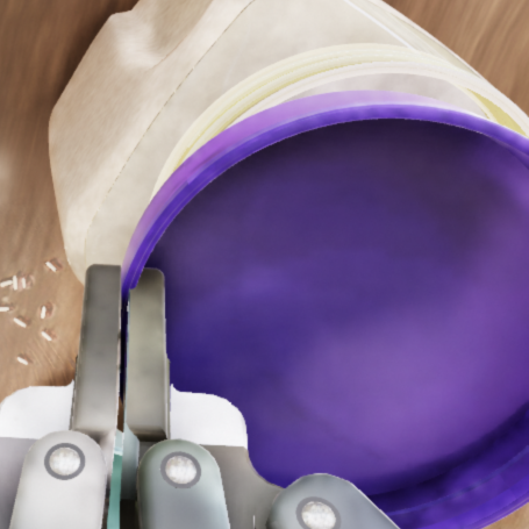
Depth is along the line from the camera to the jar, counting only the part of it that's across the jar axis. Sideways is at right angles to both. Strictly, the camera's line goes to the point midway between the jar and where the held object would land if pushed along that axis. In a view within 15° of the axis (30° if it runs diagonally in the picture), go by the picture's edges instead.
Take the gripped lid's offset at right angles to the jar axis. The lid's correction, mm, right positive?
8.7 mm
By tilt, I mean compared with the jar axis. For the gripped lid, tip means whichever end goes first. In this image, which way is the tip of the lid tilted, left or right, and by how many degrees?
Right, 4 degrees
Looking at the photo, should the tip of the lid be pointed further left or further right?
It should be pointed further left.
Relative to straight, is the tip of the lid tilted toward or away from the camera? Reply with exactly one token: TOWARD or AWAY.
AWAY
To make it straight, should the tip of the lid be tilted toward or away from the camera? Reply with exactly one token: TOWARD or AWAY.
TOWARD
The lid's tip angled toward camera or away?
away
